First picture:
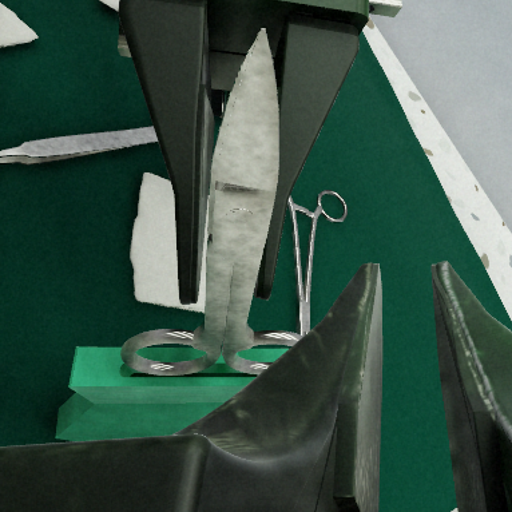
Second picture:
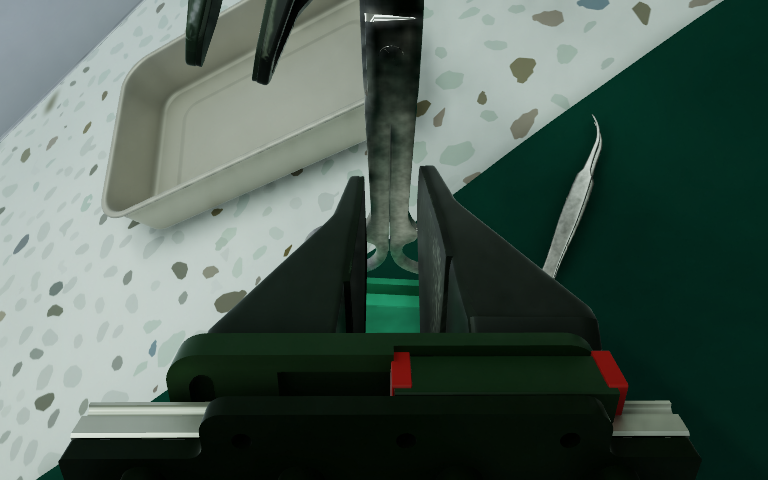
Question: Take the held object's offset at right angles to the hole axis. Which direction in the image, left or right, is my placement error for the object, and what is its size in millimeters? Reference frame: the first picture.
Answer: Right, 2 mm
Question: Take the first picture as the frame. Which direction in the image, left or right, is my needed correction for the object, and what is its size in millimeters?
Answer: Left, 2 mm
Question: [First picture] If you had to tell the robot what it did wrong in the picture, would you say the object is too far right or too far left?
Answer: I'd say it's too far right.
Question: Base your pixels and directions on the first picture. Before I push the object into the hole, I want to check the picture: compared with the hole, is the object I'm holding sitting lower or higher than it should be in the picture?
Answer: lower
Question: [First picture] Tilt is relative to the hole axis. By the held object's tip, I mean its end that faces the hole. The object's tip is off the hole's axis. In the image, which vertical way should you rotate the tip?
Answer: Up
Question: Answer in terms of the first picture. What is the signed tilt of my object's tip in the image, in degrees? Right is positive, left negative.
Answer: -3°
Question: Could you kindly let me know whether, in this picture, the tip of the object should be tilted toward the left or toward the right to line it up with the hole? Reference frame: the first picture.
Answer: The tip should be tilted toward the right.
